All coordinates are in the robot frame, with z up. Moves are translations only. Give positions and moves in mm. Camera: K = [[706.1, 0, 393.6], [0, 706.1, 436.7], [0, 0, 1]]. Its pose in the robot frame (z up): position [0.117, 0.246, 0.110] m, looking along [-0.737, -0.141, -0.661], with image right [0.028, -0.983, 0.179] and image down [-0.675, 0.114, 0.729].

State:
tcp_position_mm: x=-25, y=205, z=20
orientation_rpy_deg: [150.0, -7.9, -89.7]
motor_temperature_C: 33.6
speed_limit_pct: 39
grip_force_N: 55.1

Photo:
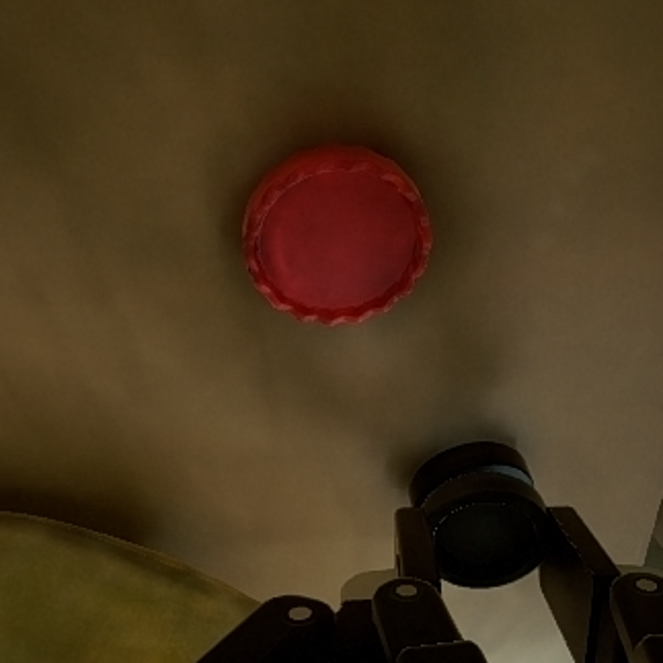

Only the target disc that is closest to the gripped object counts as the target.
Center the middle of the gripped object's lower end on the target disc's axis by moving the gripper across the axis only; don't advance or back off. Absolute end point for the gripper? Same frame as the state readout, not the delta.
x=-28, y=204, z=20
